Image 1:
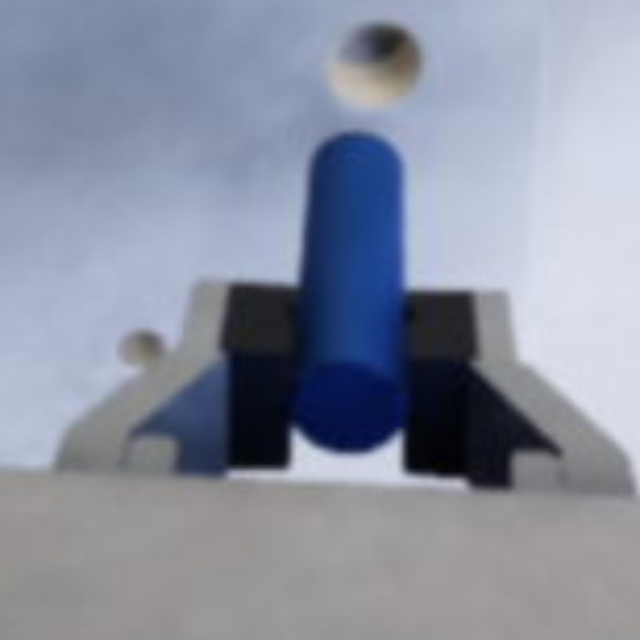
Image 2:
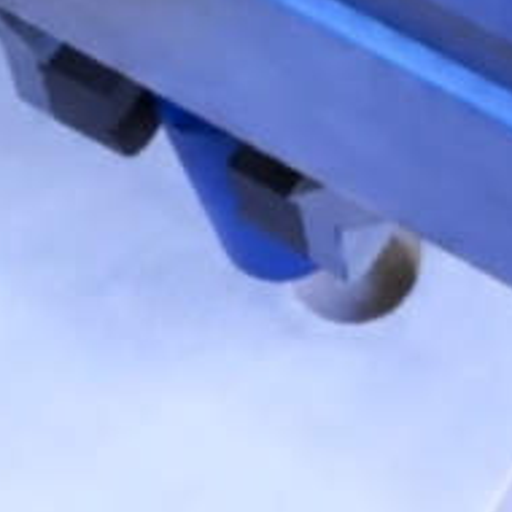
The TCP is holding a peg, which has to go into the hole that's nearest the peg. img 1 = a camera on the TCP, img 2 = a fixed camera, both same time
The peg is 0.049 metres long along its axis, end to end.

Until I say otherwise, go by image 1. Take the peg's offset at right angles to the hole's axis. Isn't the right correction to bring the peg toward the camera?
Yes
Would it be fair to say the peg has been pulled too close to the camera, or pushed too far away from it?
pushed
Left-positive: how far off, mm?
7 mm
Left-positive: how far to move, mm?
-7 mm
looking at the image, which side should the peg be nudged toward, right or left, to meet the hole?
right
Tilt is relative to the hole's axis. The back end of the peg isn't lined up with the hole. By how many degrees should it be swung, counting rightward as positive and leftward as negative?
+10°
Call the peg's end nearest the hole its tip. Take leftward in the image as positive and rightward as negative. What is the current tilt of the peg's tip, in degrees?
-10°
